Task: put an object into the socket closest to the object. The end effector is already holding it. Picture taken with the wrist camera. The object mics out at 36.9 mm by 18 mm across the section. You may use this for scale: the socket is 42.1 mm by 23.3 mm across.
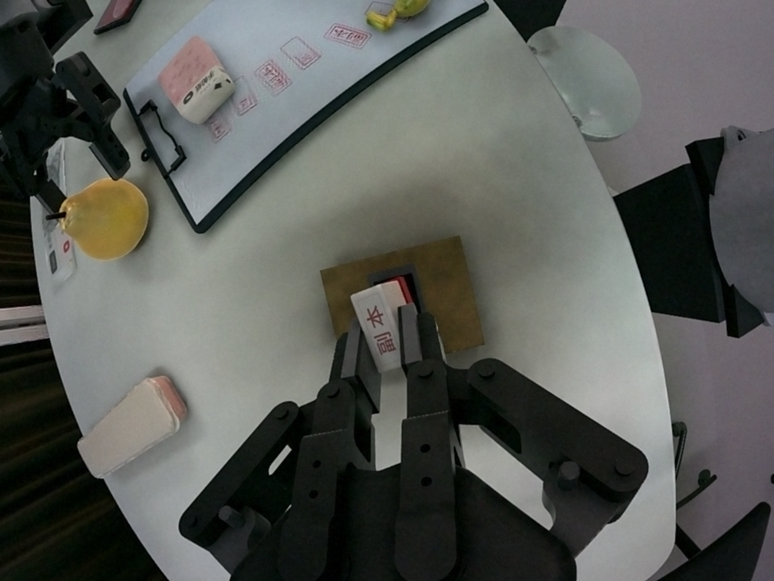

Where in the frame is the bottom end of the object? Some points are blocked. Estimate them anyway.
(400, 313)
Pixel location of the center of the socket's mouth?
(400, 312)
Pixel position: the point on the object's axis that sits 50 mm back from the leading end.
(385, 325)
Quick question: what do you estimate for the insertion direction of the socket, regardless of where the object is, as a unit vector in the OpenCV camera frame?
[0.12, -0.03, 0.99]
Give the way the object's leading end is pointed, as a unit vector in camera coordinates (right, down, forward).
[0.16, -0.04, 0.99]
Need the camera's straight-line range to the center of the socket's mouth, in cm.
20.2 cm
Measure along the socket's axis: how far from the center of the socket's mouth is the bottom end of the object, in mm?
Hard to tell when looking along the axis: about 0 to 15 mm. A look from the side would settle it.
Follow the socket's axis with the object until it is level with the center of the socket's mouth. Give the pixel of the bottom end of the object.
(400, 312)
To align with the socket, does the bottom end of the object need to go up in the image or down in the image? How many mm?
Down, 0.3 mm
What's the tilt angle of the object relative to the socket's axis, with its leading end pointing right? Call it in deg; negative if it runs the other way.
+2
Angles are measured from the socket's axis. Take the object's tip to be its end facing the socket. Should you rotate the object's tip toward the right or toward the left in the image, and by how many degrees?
Toward the left, 2°
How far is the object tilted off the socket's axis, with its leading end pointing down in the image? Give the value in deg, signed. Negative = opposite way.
0
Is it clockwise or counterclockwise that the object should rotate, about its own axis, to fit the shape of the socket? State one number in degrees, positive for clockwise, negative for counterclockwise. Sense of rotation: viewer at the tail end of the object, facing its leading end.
+7
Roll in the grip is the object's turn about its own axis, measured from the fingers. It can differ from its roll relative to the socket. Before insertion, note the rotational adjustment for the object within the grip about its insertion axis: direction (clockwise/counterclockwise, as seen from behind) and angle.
Clockwise, 5°
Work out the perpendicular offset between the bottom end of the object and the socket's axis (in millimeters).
0.3 mm
